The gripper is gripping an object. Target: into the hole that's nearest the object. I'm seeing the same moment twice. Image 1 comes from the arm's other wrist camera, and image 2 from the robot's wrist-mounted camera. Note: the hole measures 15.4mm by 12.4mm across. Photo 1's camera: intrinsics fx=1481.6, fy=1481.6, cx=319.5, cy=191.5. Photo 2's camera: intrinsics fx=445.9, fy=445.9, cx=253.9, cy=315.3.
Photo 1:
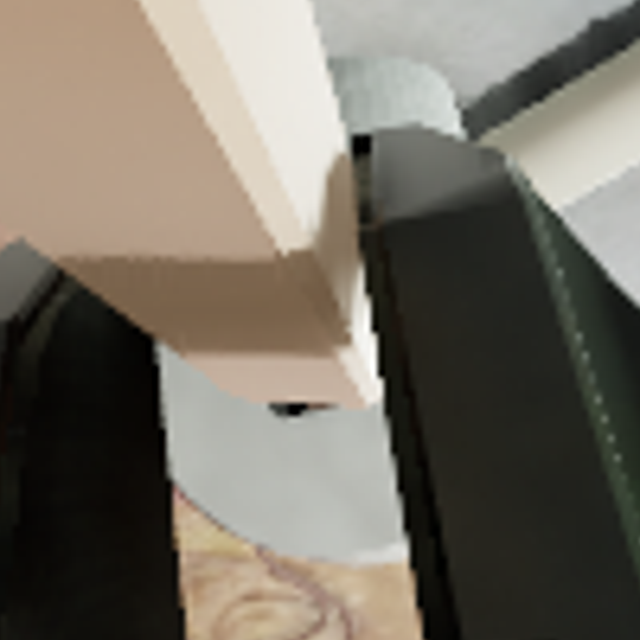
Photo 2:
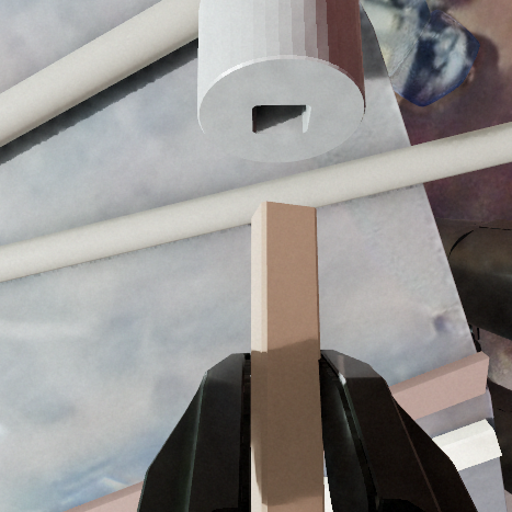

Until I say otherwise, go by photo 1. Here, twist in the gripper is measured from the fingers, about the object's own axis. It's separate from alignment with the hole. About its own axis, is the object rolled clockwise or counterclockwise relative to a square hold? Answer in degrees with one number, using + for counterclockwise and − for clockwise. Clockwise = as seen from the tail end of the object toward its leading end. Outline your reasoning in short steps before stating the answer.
Across its leading end, its midline runs from (231, 338) to (384, 347)
Square in the fingers, that would run from (231, 357) to (383, 327)
So it's rolled about 15° clockwise
So: -15
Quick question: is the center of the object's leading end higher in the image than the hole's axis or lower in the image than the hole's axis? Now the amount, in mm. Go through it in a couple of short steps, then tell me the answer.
Leading end at (307, 342), hole at (328, 350)
Gap along the axis ≈ 28.8 mm
Pushed straight in, it lands at (338, 386)
Its miss has a component of 35.7 px down in the image
Scale that way ≈ 9.08 px/mm
Offset = 35.7 / 9.08 = 3.9 mm
So: 3.9 mm lower
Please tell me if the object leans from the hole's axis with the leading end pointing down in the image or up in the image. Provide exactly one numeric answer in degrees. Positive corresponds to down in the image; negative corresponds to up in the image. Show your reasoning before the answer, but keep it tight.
Leading end at (307, 342)
50 mm back along its center line: (222, 217)
If it were straight, that would be at (206, 200)
The difference has a component of 17.2 px down in the image
At about 16.64 px/mm, that's 17.2 / 16.64 = 1.0 mm
Its tail end leans asin(1.0 / 50) = 1° that way, so its leading end points up in the image
So: -1
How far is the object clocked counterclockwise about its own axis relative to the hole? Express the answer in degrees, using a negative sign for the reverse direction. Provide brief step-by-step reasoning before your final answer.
Across its leading end, its midline runs from (231, 338) to (384, 347)
Matched to the hole, that would run from (232, 358) to (382, 326)
So it's rolled about 16° clockwise
So: -16
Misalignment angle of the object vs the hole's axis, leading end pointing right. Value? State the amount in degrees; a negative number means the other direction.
-1
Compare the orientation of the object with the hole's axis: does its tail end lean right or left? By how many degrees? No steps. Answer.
1° right
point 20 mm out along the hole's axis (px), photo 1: (307, 317)
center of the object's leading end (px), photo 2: (283, 213)
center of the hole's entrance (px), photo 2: (280, 120)
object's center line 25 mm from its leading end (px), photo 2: (284, 311)
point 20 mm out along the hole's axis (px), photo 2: (282, 188)
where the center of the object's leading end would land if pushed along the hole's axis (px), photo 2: (280, 110)
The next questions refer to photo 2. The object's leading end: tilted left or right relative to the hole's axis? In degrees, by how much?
1° right
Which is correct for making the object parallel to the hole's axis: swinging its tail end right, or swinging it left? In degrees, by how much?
1° right
